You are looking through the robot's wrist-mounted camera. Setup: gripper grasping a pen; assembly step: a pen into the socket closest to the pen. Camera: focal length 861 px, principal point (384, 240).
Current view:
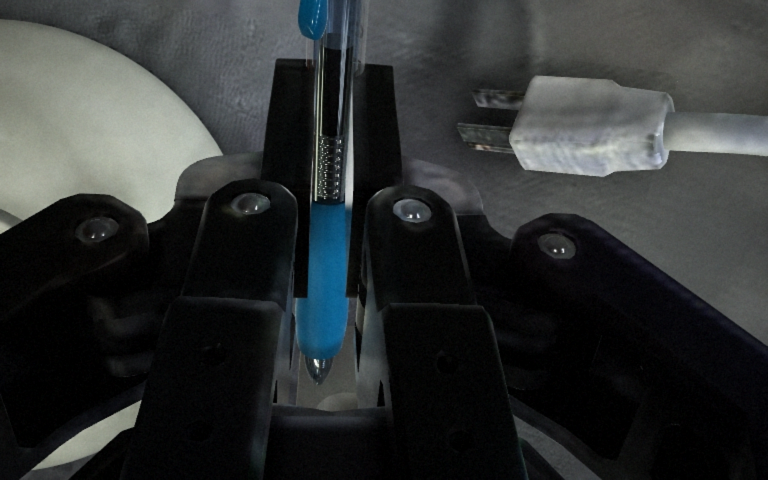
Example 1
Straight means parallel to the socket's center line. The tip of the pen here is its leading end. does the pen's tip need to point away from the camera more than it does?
no
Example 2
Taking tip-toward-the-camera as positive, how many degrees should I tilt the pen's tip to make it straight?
5 degrees
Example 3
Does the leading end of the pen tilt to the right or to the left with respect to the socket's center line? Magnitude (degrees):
1 deg left
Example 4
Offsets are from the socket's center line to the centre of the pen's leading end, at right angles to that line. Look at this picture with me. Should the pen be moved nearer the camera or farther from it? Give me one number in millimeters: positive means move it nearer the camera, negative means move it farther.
+5.1 mm
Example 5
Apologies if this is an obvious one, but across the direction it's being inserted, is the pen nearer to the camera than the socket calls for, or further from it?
further
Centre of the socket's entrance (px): (347, 416)
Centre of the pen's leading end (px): (317, 380)
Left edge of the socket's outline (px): (314, 415)
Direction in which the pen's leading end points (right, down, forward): [-0.08, 0.76, 0.64]
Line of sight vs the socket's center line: 44 deg
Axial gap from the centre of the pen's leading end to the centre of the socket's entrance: 5.9 mm
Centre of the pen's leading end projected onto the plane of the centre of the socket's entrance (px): (317, 398)
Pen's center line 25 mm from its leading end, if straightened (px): (320, 293)
